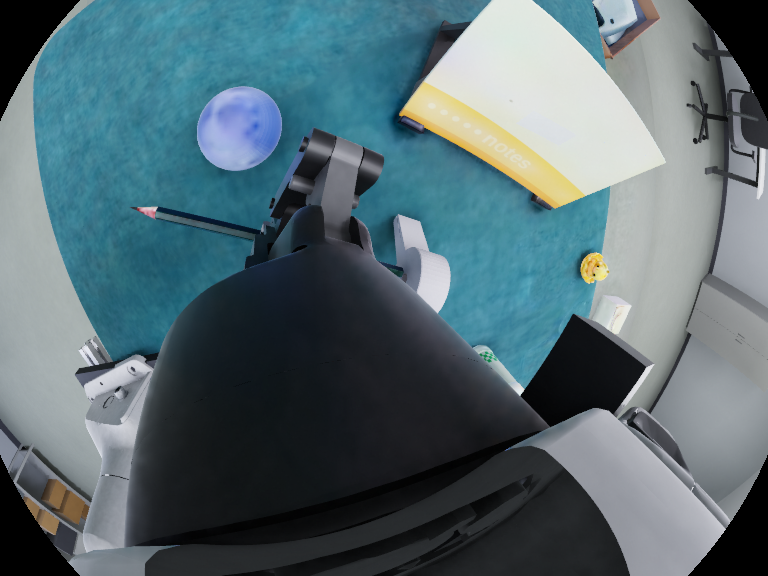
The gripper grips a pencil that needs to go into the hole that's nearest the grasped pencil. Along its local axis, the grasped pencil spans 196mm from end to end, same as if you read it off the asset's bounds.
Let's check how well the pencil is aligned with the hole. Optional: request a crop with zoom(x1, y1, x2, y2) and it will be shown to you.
zoom(350, 230, 450, 330)
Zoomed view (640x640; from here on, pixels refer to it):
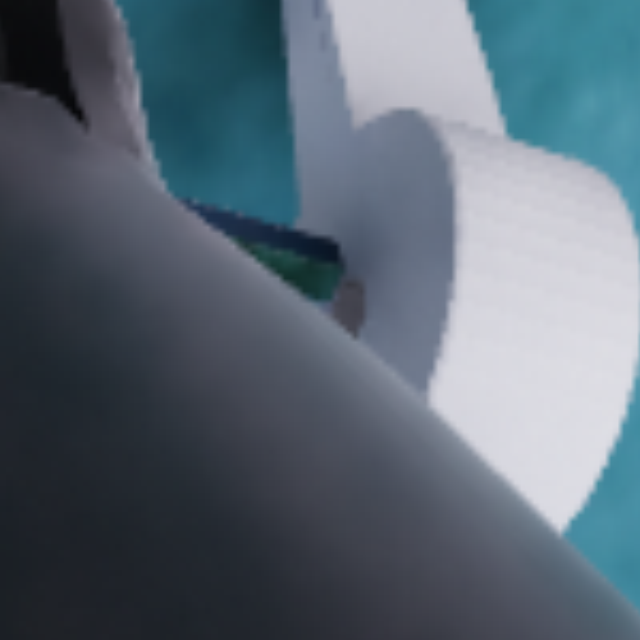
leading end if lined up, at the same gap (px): (323, 314)
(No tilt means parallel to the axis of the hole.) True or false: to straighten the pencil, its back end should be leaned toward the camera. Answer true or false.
false
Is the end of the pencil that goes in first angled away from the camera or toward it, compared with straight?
away
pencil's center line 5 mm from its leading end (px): (290, 264)
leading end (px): (325, 273)
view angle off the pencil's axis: 57.4°
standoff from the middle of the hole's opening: 3.0 mm
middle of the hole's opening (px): (345, 320)
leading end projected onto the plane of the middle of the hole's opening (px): (347, 279)
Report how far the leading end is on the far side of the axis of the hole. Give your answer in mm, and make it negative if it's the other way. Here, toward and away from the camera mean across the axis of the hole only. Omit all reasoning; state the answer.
+2.5
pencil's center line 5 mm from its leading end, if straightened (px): (287, 263)
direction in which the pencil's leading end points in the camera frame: [0.84, 0.19, 0.50]
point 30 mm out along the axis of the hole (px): (109, 260)
